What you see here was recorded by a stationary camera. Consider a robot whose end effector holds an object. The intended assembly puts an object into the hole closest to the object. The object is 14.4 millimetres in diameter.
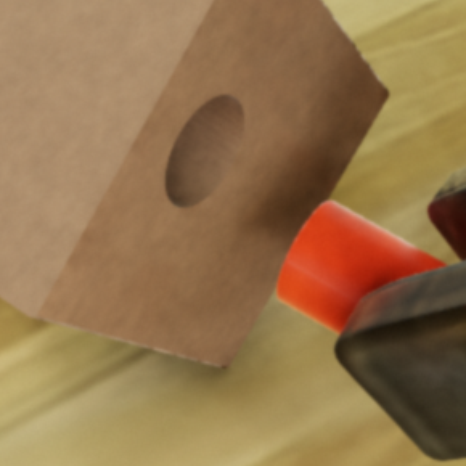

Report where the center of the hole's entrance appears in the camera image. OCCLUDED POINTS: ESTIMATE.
[205, 152]

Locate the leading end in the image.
[304, 250]

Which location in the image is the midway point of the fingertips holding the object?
[433, 317]

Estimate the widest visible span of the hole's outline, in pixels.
123 px

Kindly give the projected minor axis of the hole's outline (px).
61 px

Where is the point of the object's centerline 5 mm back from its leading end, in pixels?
[338, 269]

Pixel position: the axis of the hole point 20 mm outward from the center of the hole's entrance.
[336, 232]

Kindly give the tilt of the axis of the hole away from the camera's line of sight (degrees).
61 degrees

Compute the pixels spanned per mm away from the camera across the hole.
4.1

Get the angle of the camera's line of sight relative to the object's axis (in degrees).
76 degrees

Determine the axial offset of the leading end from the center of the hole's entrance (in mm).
14.5 mm

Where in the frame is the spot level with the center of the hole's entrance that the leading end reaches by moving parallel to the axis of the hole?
[216, 195]

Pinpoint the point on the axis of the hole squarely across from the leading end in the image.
[299, 210]

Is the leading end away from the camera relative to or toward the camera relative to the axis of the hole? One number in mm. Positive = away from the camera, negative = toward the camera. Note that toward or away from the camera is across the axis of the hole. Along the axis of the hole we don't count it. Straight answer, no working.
+7.8

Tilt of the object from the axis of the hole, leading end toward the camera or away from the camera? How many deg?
toward, 8 degrees

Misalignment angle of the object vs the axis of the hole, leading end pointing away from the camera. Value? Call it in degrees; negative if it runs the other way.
-8
